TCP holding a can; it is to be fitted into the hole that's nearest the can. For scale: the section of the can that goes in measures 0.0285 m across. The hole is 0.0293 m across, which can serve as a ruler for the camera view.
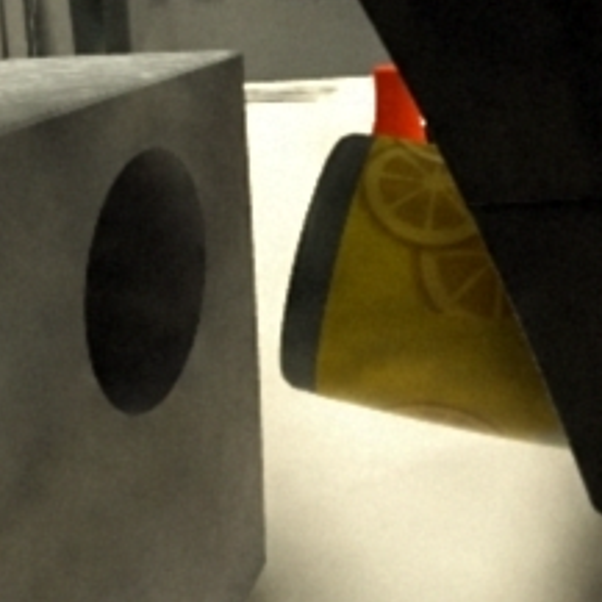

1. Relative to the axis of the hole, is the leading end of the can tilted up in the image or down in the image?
Up
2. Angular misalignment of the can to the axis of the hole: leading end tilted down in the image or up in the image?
Up
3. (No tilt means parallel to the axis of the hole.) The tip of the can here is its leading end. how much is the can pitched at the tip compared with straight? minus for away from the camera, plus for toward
+3°
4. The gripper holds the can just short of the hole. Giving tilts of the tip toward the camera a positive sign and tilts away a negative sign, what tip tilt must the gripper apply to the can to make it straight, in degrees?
-3°
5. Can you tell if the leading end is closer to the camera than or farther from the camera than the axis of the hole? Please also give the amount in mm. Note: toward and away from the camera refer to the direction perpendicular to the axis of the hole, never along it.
5 mm farther
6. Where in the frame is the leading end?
(320,259)
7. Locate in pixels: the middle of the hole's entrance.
(154,282)
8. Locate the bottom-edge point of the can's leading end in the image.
(287,385)
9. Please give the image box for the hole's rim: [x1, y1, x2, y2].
[84, 147, 205, 414]
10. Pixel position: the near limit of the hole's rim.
(84,278)
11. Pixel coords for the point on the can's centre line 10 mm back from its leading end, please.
(410,279)
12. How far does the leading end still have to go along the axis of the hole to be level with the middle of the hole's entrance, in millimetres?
17 mm
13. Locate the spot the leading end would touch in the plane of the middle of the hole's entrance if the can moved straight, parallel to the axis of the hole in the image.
(177,249)
